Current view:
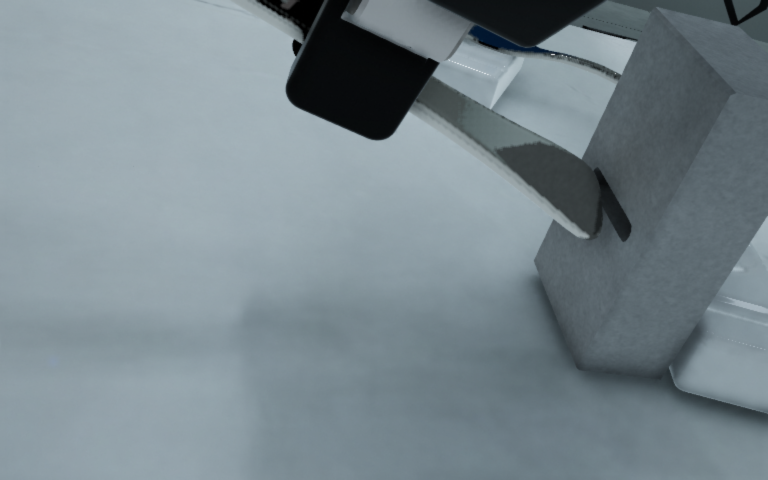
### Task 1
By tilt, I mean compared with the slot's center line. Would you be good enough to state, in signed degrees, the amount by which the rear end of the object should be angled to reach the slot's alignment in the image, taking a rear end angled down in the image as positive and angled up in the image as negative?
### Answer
+19°
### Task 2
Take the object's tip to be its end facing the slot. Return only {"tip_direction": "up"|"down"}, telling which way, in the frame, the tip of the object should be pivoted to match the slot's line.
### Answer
{"tip_direction": "up"}
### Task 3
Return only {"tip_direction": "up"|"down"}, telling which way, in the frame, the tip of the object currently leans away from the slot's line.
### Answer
{"tip_direction": "down"}
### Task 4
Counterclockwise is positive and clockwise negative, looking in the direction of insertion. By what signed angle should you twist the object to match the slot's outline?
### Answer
+17°
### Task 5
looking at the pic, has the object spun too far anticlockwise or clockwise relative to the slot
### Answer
clockwise
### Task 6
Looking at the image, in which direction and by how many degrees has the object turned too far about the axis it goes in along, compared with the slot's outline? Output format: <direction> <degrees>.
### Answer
clockwise 17
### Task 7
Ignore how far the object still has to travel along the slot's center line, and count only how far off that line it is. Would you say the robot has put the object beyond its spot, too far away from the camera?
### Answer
No
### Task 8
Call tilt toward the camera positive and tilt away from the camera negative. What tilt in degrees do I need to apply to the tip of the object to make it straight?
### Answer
+6°
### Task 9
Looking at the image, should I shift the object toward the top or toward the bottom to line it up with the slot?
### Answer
Shift it toward the top of the image.
